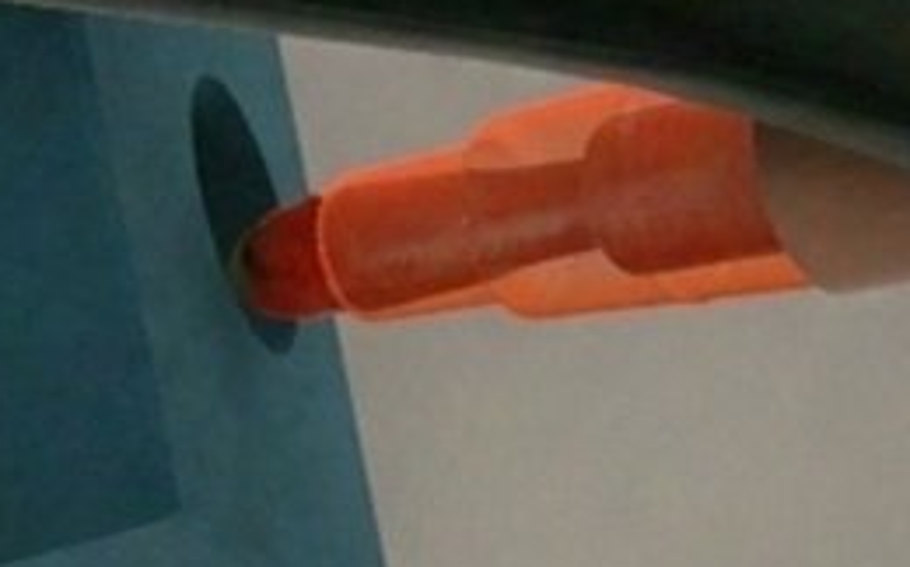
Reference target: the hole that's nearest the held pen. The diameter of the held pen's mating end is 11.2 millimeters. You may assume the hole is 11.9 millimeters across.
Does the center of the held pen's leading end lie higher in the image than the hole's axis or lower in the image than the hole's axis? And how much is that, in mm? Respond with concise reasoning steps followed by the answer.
Leading end at (232, 278), hole at (244, 215)
Gap along the axis ≈ 0.6 mm
Pushed straight in, it lands at (217, 282)
Its miss has a component of 57.2 px down in the image
Scale that way ≈ 24.83 px/mm
Offset = 57.2 / 24.83 = 2.3 mm
=> Lower, 2.3 mm

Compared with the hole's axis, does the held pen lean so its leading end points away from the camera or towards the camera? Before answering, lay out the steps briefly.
If it were straight, the held pen would be seen about 75° from end-on
It's seen about 60° from end-on
Its tail end leans 75 - 60 = 15° towards the camera, so its leading end points away from the camera
=> Away

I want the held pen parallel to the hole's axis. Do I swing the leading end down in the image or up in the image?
Down

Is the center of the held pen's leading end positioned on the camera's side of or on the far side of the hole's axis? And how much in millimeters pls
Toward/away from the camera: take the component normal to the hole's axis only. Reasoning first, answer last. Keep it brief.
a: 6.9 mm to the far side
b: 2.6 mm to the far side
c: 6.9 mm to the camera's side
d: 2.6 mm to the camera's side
Leading end at (232, 278), hole at (244, 215)
Gap along the axis ≈ 0.6 mm
Pushed straight in, it lands at (217, 282)
Its miss has a component of 43.9 px towards the camera
Scale that way ≈ 6.33 px/mm
Offset = 43.9 / 6.33 = 6.9 mm
=> c

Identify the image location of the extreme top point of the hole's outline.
(204, 74)

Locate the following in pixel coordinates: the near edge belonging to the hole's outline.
(208, 225)

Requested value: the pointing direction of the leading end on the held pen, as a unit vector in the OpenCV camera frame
[-0.87, 0.15, 0.47]

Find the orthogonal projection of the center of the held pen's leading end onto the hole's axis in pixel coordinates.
(259, 211)
